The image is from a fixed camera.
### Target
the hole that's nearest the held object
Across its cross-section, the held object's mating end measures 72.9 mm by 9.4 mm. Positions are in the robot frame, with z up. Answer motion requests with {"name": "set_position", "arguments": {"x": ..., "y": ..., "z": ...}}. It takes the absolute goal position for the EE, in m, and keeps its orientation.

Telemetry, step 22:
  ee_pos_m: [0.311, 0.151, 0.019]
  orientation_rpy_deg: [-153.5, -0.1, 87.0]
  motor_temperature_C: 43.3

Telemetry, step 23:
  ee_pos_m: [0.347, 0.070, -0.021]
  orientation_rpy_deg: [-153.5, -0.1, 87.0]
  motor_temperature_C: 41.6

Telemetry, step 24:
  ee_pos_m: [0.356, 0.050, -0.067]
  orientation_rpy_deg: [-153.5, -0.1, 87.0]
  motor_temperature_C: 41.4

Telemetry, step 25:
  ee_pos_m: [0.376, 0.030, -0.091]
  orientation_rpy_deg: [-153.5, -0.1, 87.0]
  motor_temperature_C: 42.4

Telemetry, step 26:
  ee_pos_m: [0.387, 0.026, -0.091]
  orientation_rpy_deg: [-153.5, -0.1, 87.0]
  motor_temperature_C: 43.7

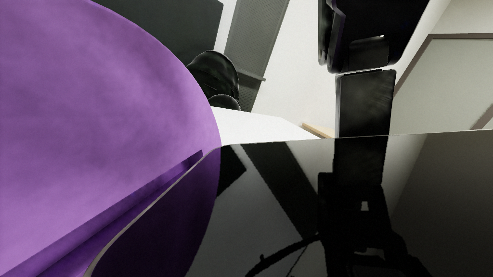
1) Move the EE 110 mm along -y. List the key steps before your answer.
Now at [0.387, 0.026, -0.091]
Move by [0.000, -0.110, 0.000]
x: 0.387 + 0.000 = 0.387
y: 0.026 - 0.110 = -0.084
z: -0.091 + 0.000 = -0.091
=> {"name": "set_position", "arguments": {"x": 0.387, "y": -0.084, "z": -0.091}}
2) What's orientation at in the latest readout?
[-153.5, -0.1, 87.0]
